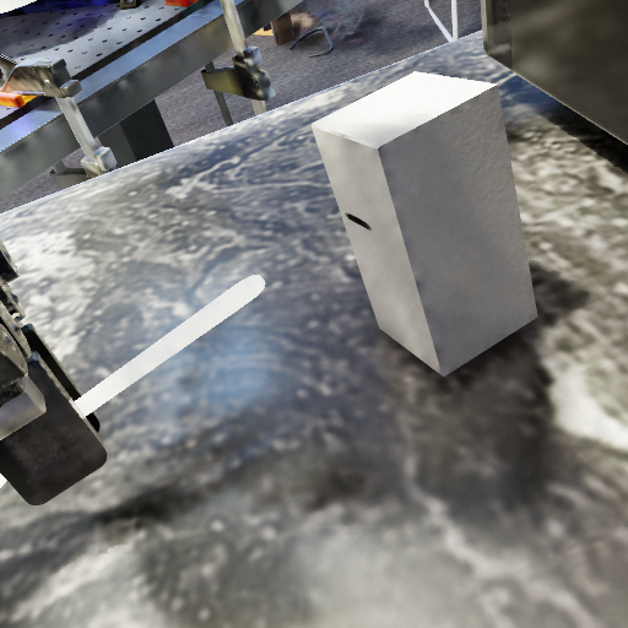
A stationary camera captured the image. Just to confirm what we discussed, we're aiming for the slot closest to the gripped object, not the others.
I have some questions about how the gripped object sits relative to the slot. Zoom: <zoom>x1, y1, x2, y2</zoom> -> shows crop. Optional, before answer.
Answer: <zoom>70, 80, 400, 410</zoom>
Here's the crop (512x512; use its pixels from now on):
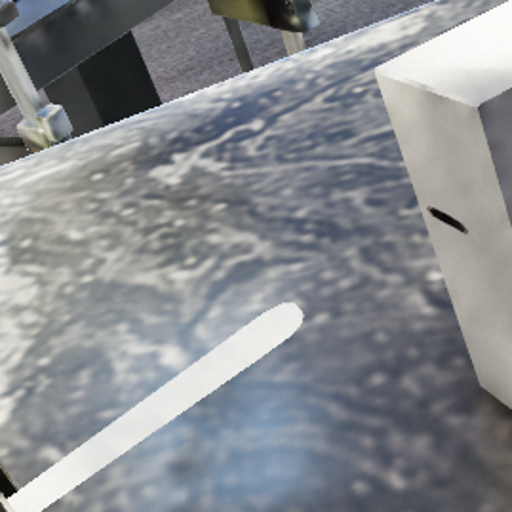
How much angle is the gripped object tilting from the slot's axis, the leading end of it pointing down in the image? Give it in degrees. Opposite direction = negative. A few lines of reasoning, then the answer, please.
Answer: Leading end at (298, 307)
50 mm back along its center line: (69, 475)
If it were straight, that would be at (47, 446)
The difference has a component of 35.6 px down in the image
At about 5.79 px/mm, that's 35.6 / 5.79 = 6.1 mm
Its back end leans asin(6.1 / 50) = 7° that way, so its leading end points up in the image
=> -7
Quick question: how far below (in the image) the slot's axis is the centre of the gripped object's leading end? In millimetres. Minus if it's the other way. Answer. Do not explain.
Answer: 1.1
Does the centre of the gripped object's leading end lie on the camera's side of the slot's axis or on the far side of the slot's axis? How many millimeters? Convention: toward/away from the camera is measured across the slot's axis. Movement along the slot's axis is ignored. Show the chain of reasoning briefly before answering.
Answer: Leading end at (298, 307), slot at (446, 218)
Gap along the axis ≈ 31.4 mm
Pushed straight in, it lands at (440, 228)
Its miss has a component of 9.9 px away from the camera
Scale that way ≈ 1.84 px/mm
Offset = 9.9 / 1.84 = 5.4 mm
=> 5.4 mm to the far side
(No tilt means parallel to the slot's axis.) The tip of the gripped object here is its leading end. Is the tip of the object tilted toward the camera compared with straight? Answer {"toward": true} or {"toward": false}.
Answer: {"toward": true}
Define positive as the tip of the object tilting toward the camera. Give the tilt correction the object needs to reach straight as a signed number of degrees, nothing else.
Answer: -3
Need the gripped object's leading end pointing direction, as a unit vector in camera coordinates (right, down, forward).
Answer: [0.79, -0.59, 0.16]
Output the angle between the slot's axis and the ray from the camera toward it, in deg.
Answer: 70
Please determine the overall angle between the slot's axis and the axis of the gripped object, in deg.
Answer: 8
